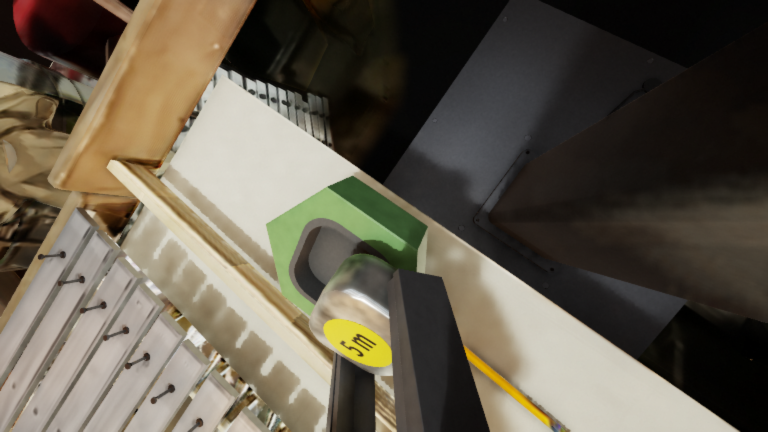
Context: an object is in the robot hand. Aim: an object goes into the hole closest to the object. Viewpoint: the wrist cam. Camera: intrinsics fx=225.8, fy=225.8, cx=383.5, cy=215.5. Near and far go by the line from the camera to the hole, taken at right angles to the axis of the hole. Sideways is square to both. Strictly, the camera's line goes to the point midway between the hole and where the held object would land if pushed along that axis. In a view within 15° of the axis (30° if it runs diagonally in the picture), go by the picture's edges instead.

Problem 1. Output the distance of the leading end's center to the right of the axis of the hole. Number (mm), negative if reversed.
+28.7
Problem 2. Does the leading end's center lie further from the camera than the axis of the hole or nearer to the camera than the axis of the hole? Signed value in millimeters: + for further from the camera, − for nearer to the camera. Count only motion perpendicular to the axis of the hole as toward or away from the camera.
-18.9
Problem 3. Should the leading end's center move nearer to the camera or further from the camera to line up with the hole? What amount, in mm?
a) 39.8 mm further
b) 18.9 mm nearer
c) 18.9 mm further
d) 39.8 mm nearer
c
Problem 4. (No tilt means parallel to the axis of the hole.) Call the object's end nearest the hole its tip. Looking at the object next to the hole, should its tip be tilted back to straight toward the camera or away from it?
Its tip should be tilted back away from the camera.
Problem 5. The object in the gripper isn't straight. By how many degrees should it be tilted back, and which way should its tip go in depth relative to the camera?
9°, tip away from the camera
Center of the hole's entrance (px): (336, 277)
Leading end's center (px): (379, 296)
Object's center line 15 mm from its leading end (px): (369, 319)
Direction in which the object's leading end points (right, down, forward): [0.33, -0.52, 0.79]
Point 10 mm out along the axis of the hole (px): (327, 286)
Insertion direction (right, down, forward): [0.35, -0.36, 0.87]
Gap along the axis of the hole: 9.0 mm
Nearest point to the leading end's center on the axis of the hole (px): (328, 285)
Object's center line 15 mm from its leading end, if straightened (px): (368, 316)
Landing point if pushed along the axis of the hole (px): (384, 287)
